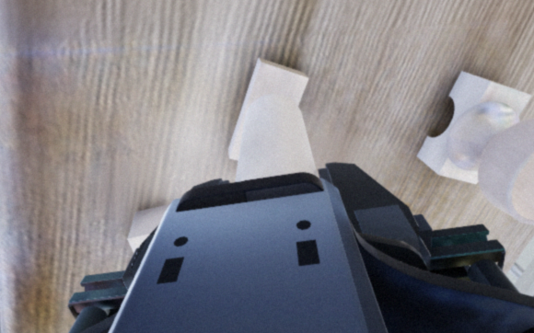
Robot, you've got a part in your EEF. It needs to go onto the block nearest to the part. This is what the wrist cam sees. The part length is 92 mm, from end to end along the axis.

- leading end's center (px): [273, 122]
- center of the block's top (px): [267, 120]
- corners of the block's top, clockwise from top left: [260, 61], [309, 78], [273, 170], [228, 158]
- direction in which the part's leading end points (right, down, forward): [0.00, -0.48, 0.88]
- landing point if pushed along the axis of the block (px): [267, 105]
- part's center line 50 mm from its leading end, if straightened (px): [290, 165]
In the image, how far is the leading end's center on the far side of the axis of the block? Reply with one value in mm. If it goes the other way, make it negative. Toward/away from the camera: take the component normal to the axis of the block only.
-8.2
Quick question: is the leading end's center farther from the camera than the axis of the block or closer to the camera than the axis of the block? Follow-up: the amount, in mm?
closer, 8.2 mm
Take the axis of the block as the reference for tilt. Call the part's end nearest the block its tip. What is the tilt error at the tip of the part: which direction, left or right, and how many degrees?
Right, 6°
